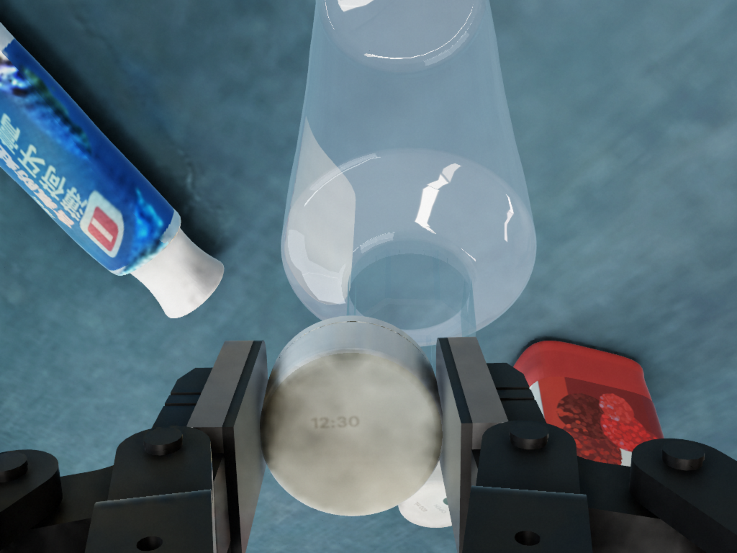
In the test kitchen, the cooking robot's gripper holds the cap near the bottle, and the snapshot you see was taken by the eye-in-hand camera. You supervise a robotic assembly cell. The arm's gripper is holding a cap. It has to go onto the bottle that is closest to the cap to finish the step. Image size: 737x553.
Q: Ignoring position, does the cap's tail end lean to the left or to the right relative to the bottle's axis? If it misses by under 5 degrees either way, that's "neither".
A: neither

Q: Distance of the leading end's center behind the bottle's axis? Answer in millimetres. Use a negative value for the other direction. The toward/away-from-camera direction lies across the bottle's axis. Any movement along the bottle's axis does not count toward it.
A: 3.6

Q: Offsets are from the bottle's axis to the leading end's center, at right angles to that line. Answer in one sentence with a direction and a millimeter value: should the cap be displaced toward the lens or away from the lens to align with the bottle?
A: It should be displaced 3.6 mm toward the lens.

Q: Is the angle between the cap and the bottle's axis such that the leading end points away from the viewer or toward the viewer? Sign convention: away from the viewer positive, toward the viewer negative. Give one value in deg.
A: 23

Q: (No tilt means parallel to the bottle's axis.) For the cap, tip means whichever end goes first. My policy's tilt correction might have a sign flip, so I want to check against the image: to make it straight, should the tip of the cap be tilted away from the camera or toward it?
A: The tip should be tilted toward the camera.

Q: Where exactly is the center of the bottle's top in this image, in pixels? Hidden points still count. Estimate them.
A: [410, 346]

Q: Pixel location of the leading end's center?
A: [352, 394]

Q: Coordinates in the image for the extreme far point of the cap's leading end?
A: [352, 469]

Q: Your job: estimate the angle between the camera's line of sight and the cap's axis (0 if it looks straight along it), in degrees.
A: 25 degrees

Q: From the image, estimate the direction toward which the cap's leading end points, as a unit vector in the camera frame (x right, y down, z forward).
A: [0.00, -0.30, 0.95]

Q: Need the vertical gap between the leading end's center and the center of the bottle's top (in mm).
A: 9.3 mm

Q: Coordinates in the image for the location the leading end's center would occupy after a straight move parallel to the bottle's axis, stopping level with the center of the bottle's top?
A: [354, 358]
